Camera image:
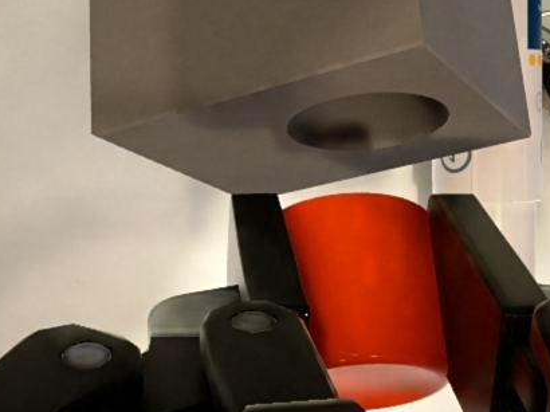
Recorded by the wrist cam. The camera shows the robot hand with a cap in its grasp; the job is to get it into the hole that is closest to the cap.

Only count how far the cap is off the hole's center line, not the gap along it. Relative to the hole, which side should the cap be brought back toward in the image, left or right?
Right
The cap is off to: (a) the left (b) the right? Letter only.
a
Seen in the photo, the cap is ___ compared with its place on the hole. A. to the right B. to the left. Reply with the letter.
B
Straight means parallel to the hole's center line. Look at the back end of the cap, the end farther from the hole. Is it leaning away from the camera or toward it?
Toward it
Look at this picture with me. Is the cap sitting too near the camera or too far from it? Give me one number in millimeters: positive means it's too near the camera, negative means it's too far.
+13.9 mm
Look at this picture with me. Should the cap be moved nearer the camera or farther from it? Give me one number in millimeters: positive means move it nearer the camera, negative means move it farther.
-13.9 mm
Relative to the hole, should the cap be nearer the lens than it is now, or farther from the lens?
Farther
